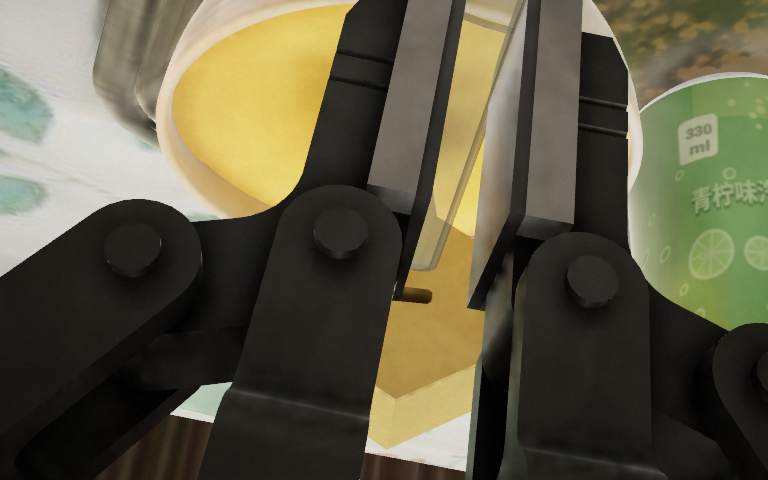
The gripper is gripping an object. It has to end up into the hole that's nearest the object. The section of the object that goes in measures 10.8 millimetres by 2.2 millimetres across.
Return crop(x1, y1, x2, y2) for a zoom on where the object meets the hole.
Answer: crop(350, 230, 460, 340)
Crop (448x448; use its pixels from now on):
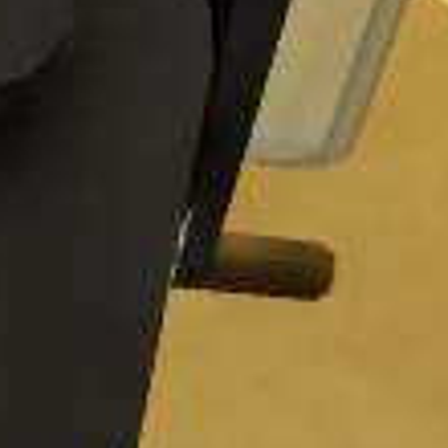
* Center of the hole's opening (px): (219, 261)
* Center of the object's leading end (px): (233, 150)
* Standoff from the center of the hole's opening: 15.6 mm
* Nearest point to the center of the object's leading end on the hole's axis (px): (241, 121)
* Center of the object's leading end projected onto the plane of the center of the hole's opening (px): (211, 288)
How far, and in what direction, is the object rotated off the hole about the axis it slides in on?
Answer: 12.5 degrees clockwise
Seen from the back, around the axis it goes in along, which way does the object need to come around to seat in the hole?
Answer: Counterclockwise
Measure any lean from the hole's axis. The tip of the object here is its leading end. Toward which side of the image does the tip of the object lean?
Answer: Left
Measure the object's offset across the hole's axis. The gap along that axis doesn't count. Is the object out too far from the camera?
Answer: No
